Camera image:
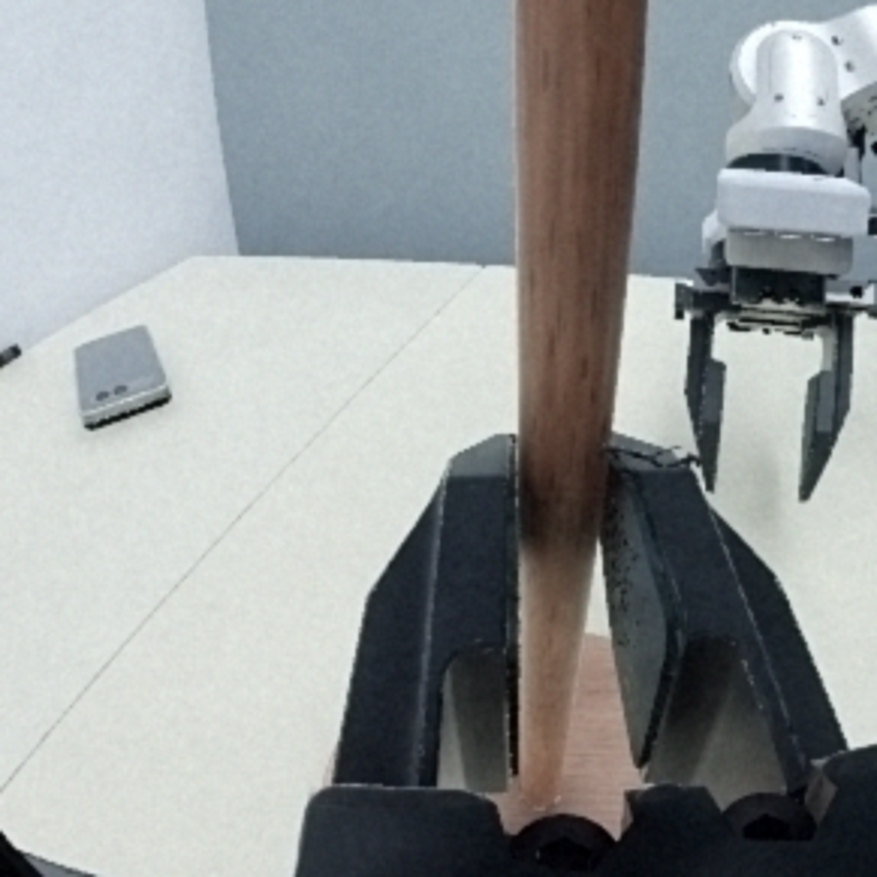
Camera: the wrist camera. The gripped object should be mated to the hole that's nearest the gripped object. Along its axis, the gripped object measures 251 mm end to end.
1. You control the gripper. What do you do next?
Swing the gripped object's top 11° to the far side, pivoting on its leading end. Move the gripped object 1.8 mm to the far side. Then guide it straight in.
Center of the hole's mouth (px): (540, 791)
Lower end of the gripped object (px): (540, 791)
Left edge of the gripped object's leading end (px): (521, 791)
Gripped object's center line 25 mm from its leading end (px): (542, 768)
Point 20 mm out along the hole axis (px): (539, 763)
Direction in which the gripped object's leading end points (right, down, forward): [0.01, 0.78, 0.62]
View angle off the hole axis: 26°
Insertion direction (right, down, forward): [0.04, 0.88, 0.47]
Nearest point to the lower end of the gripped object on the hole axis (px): (539, 786)
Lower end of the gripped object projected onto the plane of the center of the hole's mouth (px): (540, 796)
